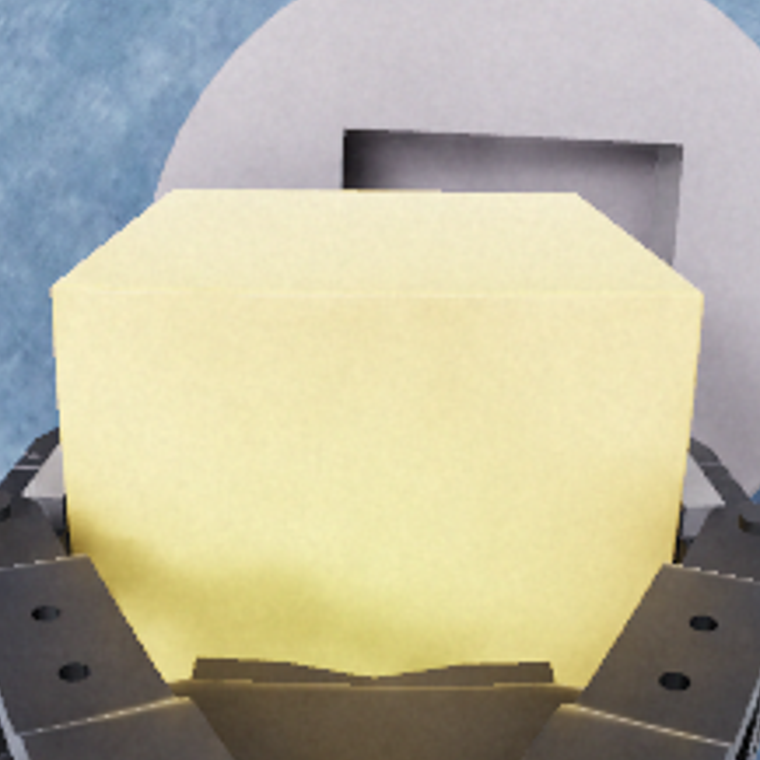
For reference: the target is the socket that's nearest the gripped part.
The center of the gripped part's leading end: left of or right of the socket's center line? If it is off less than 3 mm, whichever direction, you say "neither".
Left
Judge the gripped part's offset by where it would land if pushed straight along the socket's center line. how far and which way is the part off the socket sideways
28 mm left
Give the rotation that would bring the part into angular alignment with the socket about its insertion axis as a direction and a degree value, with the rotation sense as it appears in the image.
clockwise 2 deg
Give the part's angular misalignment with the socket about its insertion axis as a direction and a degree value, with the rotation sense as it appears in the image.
anticlockwise 2 deg
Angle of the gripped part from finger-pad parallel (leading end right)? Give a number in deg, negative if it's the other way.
0
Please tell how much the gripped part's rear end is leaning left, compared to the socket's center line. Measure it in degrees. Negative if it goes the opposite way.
0
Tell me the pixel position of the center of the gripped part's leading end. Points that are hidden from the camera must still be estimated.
(371, 385)
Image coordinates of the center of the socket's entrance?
(505, 306)
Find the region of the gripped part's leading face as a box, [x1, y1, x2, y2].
[171, 188, 577, 556]
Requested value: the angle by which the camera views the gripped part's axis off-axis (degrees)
20°
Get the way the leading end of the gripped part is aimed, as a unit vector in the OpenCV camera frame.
[0.05, -0.15, 0.99]
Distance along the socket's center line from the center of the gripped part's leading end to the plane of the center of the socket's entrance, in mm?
Unclear from this far: about 20 to 42 mm. A closer look would help.
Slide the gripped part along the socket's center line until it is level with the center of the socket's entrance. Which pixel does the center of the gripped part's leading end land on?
(372, 335)
